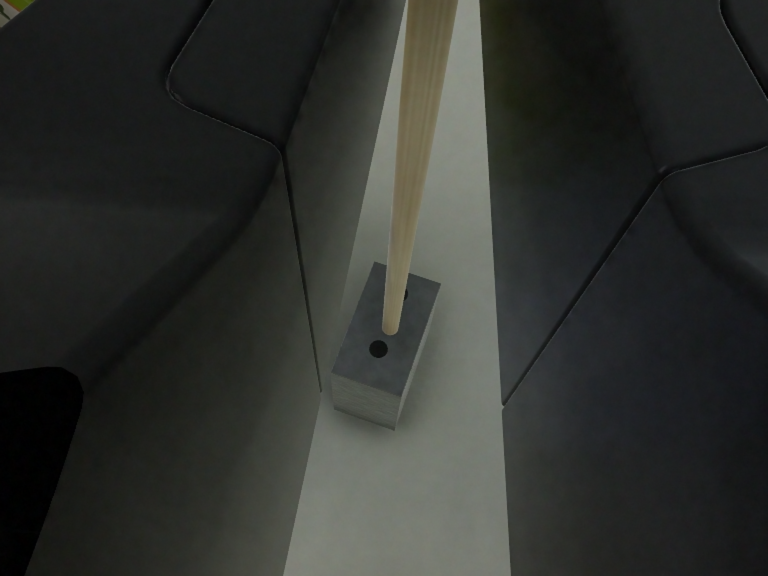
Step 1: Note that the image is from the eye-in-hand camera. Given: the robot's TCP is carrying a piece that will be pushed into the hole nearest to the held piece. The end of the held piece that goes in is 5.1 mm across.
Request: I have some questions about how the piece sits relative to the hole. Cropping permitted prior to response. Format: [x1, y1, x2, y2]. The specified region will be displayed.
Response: [350, 290, 450, 390]
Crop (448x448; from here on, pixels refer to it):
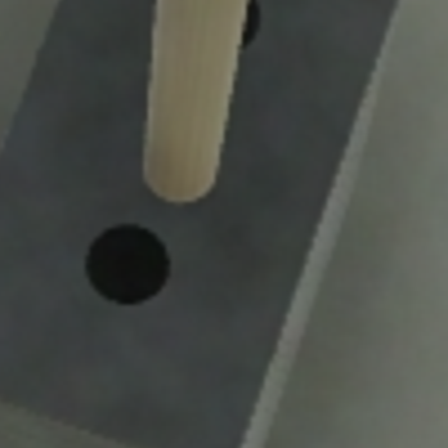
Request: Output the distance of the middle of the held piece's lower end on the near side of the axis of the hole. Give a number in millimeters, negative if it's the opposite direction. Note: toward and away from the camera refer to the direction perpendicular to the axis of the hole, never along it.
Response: -4.1
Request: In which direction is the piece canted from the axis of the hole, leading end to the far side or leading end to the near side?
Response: far side
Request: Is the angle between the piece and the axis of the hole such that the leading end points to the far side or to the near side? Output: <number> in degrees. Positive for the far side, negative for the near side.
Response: +5.9
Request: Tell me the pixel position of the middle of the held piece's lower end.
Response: [179, 169]
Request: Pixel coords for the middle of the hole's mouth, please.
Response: [127, 264]
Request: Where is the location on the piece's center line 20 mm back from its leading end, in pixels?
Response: [190, 90]
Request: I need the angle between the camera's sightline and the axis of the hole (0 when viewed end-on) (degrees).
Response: 18.9
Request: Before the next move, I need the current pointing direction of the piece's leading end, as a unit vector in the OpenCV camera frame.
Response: [-0.03, 0.30, 0.95]
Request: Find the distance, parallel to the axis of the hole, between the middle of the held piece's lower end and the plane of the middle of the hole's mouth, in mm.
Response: 9.1 mm
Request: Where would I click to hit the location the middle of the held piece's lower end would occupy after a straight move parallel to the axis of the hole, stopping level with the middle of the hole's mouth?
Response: [174, 214]
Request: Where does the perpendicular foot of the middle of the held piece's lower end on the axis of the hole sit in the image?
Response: [131, 221]
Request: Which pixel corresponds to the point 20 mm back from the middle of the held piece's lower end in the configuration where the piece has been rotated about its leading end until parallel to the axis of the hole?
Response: [192, 59]
